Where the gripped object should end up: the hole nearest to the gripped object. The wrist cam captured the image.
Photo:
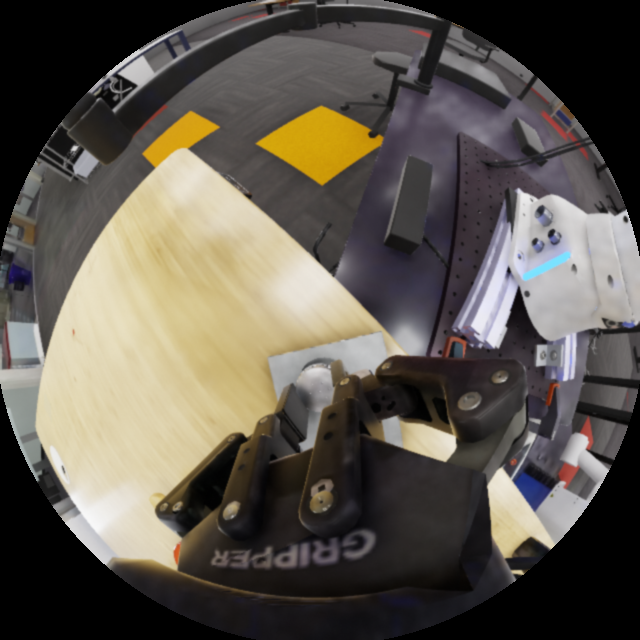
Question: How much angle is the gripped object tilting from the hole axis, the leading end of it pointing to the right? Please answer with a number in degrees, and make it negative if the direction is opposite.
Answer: +1
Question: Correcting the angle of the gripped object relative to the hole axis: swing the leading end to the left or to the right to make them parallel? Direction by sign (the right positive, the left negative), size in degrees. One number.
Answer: -1
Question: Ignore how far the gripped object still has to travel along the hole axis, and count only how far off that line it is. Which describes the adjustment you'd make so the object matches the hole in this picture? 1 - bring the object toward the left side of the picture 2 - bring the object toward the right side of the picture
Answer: 2
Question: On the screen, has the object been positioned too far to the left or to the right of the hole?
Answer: It has been positioned too far to the left.
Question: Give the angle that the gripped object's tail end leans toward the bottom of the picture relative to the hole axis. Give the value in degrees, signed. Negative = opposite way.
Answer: +8
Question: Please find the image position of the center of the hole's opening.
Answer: (323, 382)
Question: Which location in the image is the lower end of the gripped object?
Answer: (320, 385)
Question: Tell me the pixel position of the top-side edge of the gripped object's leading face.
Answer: (320, 363)
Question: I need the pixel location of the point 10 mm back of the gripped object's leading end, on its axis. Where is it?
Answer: (319, 391)
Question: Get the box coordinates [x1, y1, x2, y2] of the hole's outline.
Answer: [298, 357, 349, 407]
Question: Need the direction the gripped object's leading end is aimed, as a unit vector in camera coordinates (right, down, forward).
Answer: [0.05, -0.05, 1.00]
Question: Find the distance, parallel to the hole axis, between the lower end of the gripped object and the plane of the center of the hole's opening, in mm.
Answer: Can't tell exactly from nearly end-on: about 0 to 17 mm. A look from the side would settle it.
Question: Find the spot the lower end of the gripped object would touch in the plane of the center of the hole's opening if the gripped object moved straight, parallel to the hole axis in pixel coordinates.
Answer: (321, 382)
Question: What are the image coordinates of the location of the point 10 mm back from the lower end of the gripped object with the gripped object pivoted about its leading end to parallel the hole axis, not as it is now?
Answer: (320, 389)
